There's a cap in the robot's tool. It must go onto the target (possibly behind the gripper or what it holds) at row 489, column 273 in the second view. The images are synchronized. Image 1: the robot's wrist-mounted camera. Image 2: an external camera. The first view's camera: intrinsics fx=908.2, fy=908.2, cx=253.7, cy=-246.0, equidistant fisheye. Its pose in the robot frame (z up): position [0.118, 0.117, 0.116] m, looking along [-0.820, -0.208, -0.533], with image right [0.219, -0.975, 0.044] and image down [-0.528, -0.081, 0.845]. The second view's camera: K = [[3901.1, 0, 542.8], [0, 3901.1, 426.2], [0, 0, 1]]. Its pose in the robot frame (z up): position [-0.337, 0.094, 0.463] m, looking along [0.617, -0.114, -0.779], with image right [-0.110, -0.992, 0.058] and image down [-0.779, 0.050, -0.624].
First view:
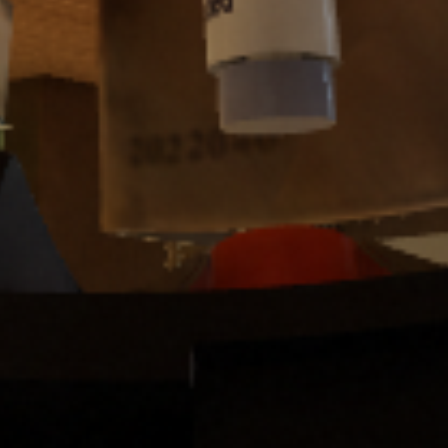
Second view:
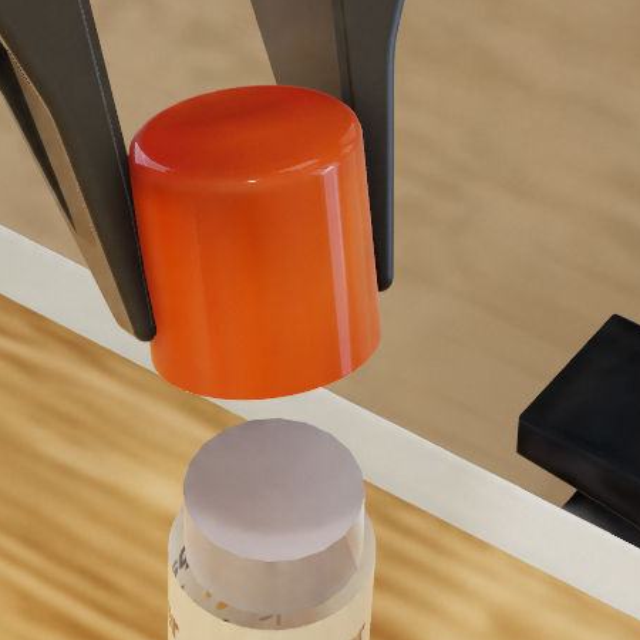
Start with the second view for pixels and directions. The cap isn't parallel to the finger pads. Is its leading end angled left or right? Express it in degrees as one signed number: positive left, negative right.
-1

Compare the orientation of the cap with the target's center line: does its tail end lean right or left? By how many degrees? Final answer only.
7° left

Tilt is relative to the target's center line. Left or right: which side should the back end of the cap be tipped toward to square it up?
Right

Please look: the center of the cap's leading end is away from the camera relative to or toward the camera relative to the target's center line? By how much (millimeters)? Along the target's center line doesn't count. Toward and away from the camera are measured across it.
1.9 mm away

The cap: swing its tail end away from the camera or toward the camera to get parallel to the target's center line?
Toward

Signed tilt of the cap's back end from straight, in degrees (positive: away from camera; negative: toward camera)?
+22°

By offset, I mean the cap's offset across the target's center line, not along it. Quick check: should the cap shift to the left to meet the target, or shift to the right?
It should shift to the right.

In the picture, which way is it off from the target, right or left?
left
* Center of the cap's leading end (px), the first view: [283, 255]
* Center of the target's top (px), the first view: [278, 126]
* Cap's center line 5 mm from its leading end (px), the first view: [285, 280]
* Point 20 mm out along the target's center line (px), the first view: [283, 230]
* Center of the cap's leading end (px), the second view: [266, 345]
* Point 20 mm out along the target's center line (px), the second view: [274, 384]
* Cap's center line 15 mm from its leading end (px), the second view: [251, 229]
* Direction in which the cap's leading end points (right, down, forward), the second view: [0.08, 0.87, 0.49]
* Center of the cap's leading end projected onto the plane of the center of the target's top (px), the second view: [266, 476]
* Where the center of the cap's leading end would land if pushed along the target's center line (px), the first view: [276, 125]
